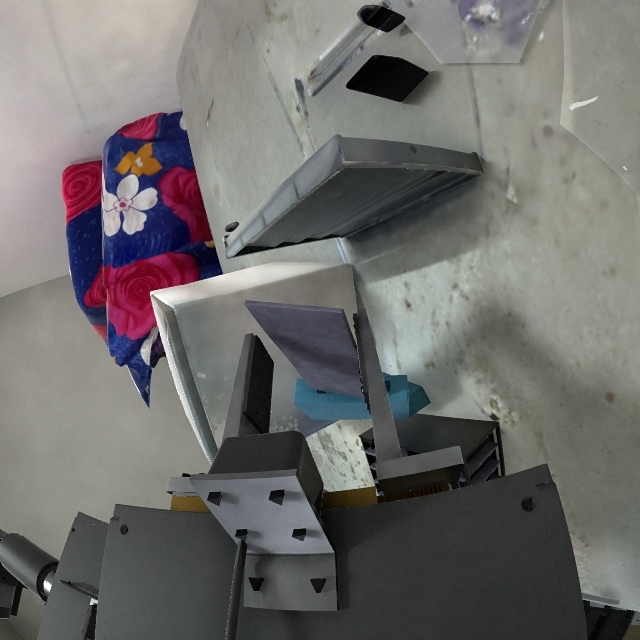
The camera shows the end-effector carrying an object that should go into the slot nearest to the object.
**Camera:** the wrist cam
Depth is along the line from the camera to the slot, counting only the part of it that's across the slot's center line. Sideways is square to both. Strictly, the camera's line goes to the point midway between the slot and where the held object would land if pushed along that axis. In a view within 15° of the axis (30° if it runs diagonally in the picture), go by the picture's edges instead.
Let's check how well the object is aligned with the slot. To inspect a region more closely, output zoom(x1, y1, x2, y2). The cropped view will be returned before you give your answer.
zoom(250, 280, 440, 470)
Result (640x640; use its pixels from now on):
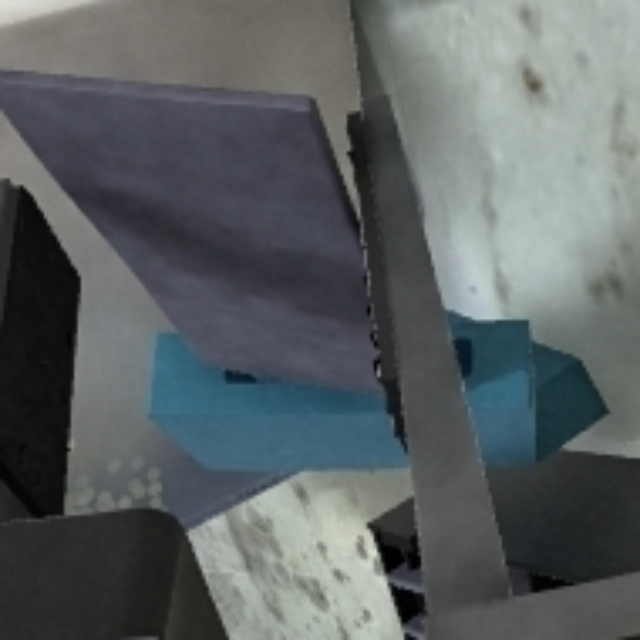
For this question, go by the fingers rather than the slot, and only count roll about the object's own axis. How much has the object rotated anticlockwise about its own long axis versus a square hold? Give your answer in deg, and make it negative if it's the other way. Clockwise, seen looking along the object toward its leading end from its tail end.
-21
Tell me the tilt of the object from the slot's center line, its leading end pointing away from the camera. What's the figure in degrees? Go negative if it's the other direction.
-1
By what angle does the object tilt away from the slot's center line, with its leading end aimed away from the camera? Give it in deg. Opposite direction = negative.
-1
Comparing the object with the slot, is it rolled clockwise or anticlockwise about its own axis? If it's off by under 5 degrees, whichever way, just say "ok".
clockwise
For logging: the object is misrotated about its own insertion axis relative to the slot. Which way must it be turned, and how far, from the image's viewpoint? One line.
counterclockwise 11 degrees
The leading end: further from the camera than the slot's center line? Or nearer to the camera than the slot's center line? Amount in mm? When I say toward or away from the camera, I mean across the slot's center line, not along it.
0.1 mm nearer
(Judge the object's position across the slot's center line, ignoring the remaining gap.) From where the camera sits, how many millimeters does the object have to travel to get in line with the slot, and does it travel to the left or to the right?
8.1 mm, to the right
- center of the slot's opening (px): (346, 361)
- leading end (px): (311, 379)
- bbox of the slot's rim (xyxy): [223, 337, 473, 383]
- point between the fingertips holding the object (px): (203, 201)
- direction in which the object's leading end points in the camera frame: [0.26, 0.52, 0.81]
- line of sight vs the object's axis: 23 degrees
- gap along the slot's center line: 1.6 mm
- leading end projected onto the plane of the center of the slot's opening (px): (312, 382)
